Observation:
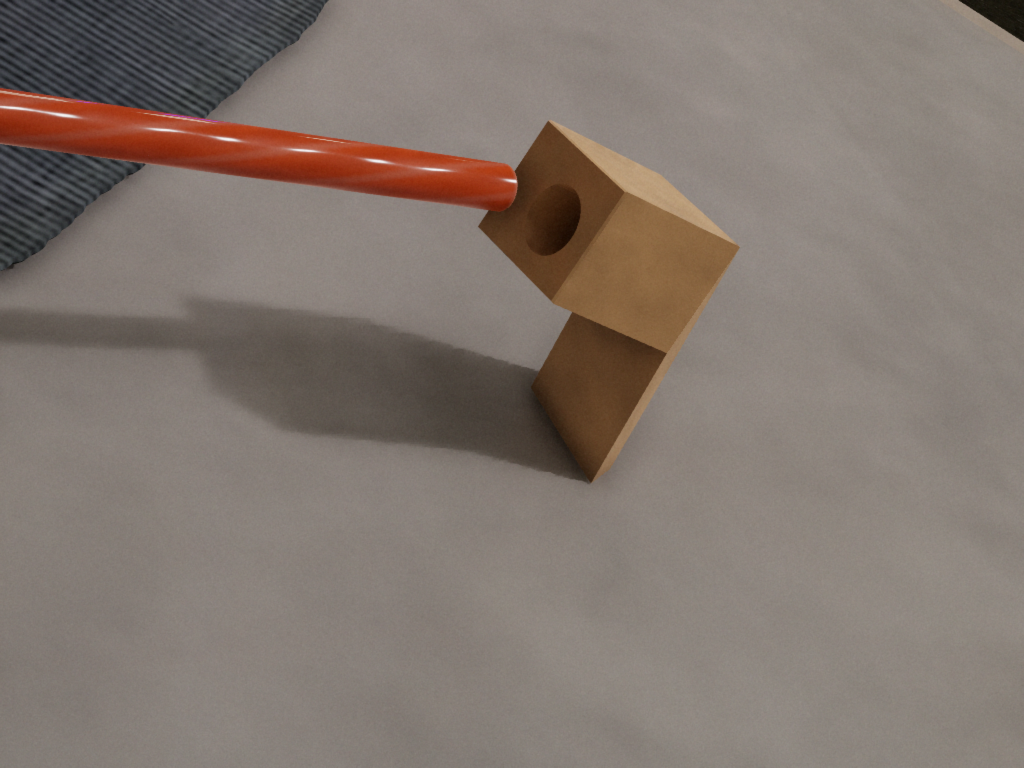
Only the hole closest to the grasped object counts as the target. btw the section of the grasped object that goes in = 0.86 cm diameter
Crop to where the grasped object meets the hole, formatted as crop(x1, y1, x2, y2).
crop(390, 70, 660, 340)
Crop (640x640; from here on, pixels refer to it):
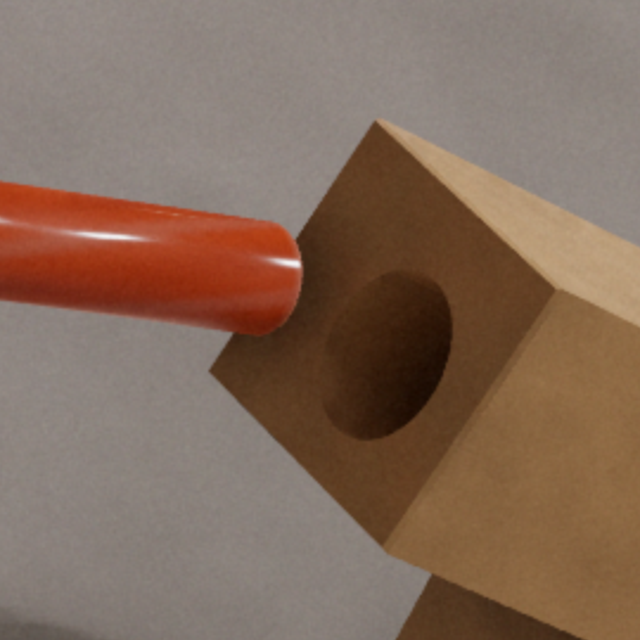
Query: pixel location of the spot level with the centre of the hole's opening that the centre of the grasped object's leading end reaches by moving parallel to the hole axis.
(317, 302)
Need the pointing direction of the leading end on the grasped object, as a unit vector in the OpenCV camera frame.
[0.78, 0.07, 0.63]
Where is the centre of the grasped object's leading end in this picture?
(268, 279)
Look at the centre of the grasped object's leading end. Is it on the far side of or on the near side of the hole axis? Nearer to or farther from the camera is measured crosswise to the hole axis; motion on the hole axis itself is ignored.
far side
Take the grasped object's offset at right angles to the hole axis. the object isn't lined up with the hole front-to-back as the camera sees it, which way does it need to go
forward, toward the camera
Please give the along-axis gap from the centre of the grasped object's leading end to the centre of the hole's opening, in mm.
5
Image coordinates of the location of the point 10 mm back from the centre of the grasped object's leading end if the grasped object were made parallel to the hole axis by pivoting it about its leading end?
(175, 235)
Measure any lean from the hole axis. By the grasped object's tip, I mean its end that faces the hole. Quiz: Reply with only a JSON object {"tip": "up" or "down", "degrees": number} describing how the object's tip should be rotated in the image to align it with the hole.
{"tip": "down", "degrees": 13}
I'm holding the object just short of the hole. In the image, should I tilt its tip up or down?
Down
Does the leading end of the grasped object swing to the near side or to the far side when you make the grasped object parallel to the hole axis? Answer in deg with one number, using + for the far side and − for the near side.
+1
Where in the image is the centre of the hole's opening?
(385, 354)
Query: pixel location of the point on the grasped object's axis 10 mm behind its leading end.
(163, 264)
